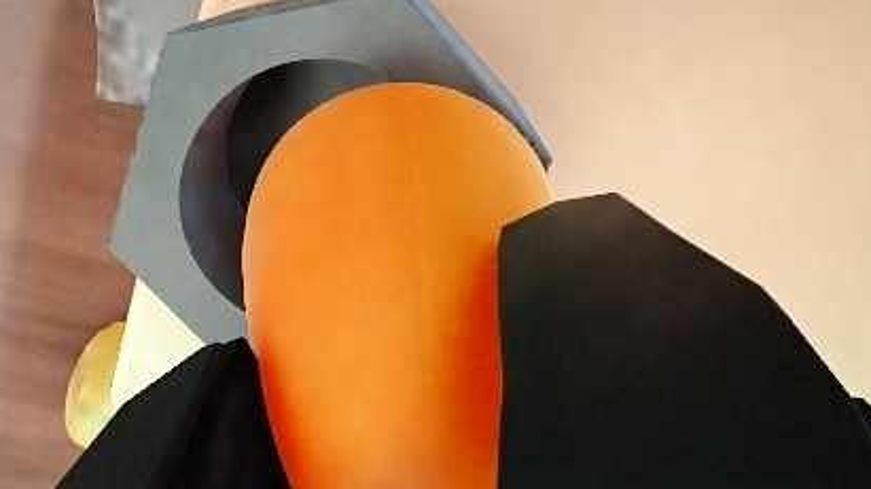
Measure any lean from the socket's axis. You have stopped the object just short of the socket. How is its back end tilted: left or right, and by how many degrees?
Right, 7°

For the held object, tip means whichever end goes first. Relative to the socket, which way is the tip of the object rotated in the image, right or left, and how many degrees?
Left, 7 degrees

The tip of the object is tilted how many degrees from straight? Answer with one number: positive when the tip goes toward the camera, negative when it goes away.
+13°

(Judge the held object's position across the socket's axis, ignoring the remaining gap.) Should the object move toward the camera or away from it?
away

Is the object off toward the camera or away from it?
toward

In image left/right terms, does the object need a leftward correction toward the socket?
Yes
